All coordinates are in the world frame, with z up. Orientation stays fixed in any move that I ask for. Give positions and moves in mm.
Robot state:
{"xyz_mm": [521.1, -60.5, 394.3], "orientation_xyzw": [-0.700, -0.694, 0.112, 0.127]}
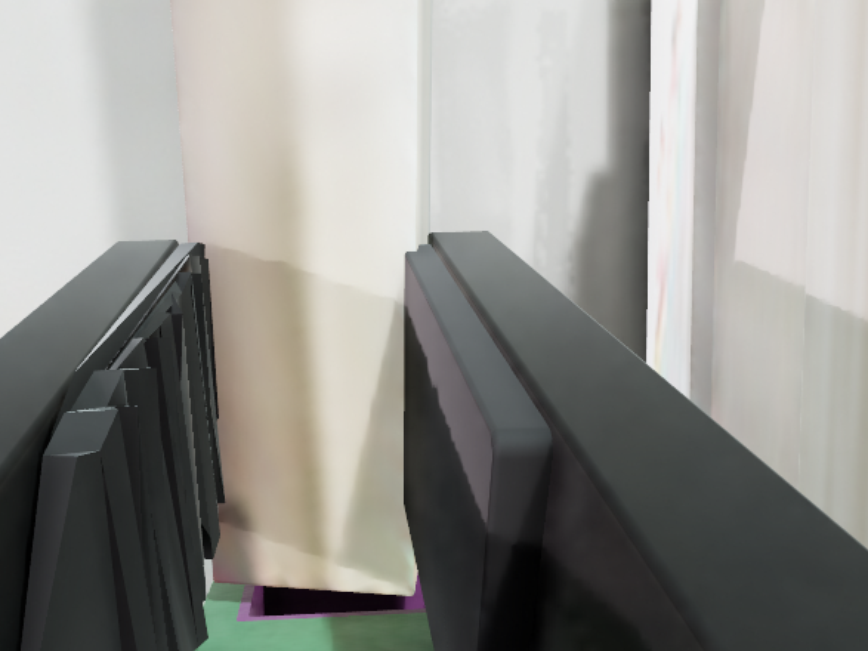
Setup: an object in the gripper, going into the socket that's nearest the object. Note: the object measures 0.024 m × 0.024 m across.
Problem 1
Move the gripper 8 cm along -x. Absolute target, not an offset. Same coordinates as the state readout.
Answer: [441.1, -60.5, 394.3]
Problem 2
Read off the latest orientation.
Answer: [-0.700, -0.694, 0.112, 0.127]
